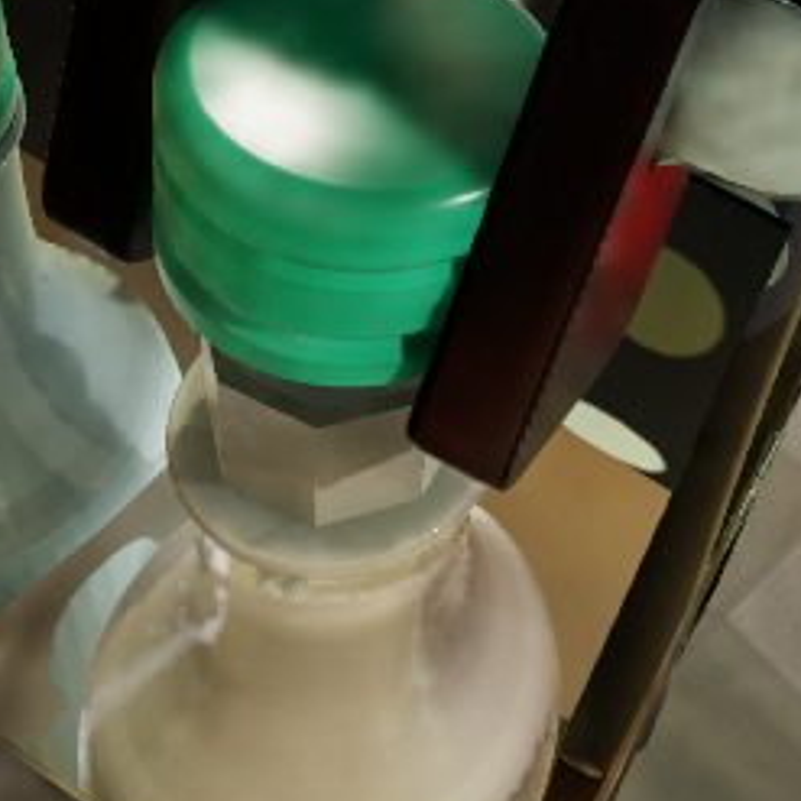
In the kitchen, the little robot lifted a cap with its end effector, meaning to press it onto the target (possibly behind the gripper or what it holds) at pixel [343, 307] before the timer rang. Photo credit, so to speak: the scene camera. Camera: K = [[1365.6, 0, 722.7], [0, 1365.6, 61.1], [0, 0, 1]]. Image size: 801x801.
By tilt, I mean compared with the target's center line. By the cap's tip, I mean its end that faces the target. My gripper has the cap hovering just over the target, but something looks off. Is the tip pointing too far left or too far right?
Too far left.
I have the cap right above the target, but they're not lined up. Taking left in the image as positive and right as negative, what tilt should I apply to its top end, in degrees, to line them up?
3°
